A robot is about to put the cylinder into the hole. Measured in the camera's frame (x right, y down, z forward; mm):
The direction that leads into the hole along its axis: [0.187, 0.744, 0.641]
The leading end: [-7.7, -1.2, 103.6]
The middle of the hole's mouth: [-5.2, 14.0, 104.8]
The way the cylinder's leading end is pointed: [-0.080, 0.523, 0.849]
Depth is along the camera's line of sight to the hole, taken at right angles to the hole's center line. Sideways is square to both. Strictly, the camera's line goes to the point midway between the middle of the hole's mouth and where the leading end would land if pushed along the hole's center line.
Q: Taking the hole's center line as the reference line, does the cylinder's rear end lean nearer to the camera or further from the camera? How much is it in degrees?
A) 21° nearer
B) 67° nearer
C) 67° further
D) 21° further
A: A
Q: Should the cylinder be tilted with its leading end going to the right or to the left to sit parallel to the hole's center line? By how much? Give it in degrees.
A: Right, 10°
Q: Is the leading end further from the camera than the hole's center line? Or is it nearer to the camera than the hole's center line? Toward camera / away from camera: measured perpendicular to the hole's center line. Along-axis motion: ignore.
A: Further
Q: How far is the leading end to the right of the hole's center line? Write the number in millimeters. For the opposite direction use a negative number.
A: 2.2
